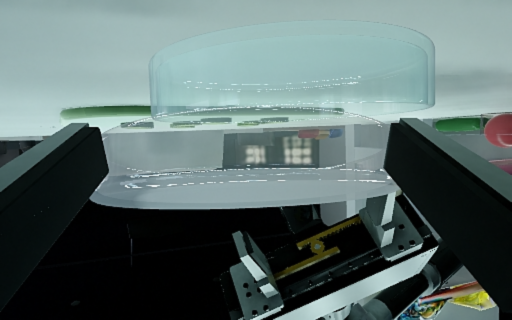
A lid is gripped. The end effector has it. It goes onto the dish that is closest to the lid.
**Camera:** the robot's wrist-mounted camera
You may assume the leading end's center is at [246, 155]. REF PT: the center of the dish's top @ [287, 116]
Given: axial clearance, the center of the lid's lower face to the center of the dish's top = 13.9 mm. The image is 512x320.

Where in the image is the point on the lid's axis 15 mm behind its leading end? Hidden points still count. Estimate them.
[247, 194]

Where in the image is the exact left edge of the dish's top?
[158, 121]

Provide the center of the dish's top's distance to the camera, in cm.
12.8 cm

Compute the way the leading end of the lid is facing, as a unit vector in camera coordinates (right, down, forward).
[-0.04, -0.98, 0.19]

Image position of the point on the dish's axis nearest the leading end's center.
[288, 153]

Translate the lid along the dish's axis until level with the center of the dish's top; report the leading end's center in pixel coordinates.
[244, 117]

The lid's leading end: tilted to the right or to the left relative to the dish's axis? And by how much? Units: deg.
Left, 0.6°

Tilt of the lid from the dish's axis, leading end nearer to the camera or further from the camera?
Further

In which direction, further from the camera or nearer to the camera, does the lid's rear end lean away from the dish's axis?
Nearer

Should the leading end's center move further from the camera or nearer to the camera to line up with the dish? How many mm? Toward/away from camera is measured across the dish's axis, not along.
Unclear from this view: probably between 9.0 mm nearer and 10.0 mm further. I'd look again from closer, or from another side.
